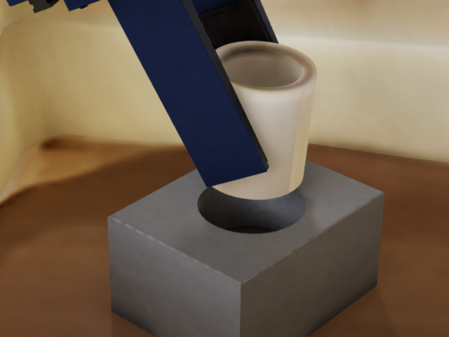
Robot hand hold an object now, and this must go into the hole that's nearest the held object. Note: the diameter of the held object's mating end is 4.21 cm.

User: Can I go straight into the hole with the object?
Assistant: No. Swing the object's top 4° to the left and 2° away from the viewer, pivoting on its lower end. Move the object 0.6 mm to the right and 10.8 mm toward the viewer. Then push it straight in.
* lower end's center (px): [250, 171]
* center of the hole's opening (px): [251, 204]
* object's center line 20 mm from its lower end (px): [255, 128]
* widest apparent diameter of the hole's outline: 109 px
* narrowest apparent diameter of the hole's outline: 57 px
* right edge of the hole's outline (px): [306, 205]
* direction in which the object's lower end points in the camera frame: [-0.08, 0.84, 0.53]
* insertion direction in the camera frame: [-0.01, 0.87, 0.50]
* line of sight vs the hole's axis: 59°
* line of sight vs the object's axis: 58°
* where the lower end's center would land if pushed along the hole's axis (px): [250, 190]
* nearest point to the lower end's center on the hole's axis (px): [252, 185]
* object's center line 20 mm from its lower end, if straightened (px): [251, 127]
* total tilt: 5°
